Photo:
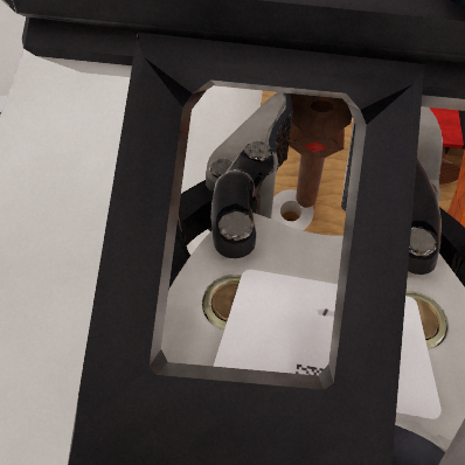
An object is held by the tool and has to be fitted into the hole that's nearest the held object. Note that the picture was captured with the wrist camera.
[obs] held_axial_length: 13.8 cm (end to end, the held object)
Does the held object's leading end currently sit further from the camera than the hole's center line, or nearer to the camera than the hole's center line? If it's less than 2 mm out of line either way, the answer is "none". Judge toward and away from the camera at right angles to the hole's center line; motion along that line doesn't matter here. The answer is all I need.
Further
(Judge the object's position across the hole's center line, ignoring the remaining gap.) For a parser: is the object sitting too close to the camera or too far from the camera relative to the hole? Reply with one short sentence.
It is too far from the camera.
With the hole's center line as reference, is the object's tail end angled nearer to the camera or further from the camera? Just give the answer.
Nearer
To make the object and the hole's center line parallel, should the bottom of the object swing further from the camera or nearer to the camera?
Nearer
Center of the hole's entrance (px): [291, 210]
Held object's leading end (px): [306, 199]
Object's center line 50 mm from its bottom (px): [312, 159]
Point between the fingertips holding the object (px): [321, 104]
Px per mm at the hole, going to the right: 1.9
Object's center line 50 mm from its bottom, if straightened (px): [312, 150]
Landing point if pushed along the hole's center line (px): [305, 204]
